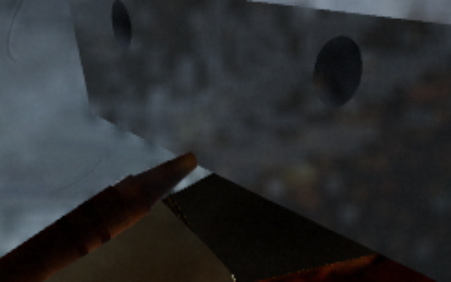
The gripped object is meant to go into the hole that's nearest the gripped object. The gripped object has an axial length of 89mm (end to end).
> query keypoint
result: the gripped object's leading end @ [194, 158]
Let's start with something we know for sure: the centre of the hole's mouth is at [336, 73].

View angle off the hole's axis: 48°
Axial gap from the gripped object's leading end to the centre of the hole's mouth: 28.6 mm
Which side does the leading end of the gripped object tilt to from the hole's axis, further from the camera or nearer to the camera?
Nearer
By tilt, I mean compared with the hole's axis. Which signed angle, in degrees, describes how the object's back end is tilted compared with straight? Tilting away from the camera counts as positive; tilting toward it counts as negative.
+11°
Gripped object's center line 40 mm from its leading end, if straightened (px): [6, 272]
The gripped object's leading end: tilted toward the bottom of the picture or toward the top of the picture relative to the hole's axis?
Up
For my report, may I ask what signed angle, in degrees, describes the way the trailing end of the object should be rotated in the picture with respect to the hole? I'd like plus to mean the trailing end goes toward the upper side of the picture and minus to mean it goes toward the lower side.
+2°
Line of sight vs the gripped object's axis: 71°
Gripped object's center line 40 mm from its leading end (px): [9, 278]
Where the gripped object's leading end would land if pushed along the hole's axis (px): [337, 71]
